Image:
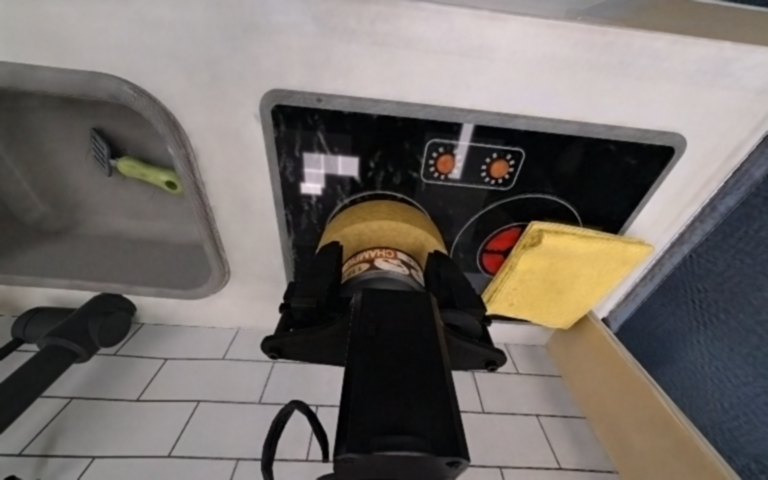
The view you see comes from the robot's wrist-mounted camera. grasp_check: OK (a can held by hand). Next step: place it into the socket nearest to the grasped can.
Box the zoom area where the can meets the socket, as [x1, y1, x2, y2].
[300, 210, 480, 390]
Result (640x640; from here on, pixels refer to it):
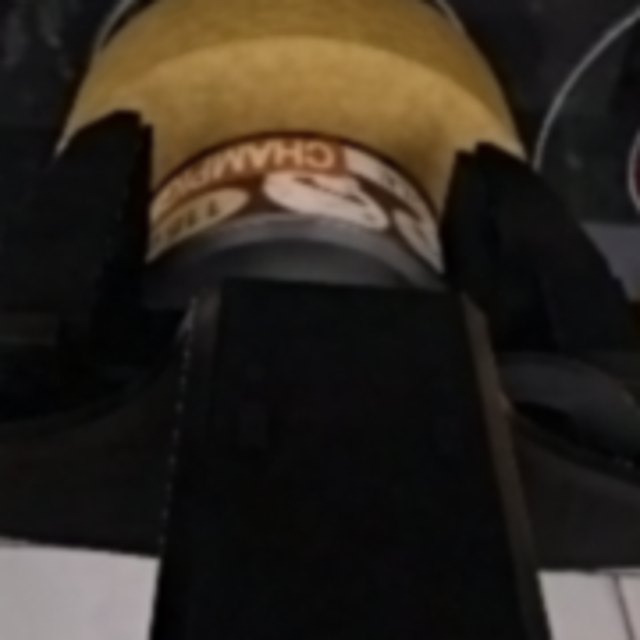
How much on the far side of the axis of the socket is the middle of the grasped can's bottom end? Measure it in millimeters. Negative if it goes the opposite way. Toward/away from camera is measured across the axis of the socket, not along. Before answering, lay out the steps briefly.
Leading end at (287, 273), socket at (290, 256)
Gap along the axis ≈ 5.8 mm
Pushed straight in, it lands at (287, 253)
Its miss has a component of 3.1 px to the near side
Scale that way ≈ 3.54 px/mm
Offset = 3.1 / 3.54 = 0.9 mm
So: -0.9
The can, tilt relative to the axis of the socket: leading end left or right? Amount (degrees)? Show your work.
Leading end at (287, 273)
10 mm back along its center line: (287, 304)
If it were straight, that would be at (287, 309)
The difference has a component of 0.6 px right
At about 5.11 px/mm, that's 0.6 / 5.11 = 0.1 mm
Its back end leans asin(0.1 / 10) = 1° that way, so its leading end points left
So: left, 1 degree
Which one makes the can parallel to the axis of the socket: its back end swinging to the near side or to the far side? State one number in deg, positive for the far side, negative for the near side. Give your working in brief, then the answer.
If it were straight, the can would be seen about 44° from end-on
It's seen about 36° from end-on
Its back end leans 44 - 36 = 8° to the near side, so its leading end points to the far side
So: 8
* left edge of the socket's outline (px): (136, 256)
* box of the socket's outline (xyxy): [136, 130, 444, 361]
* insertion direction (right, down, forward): [-0.01, -0.55, 0.84]
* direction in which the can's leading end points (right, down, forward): [-0.02, -0.44, 0.90]
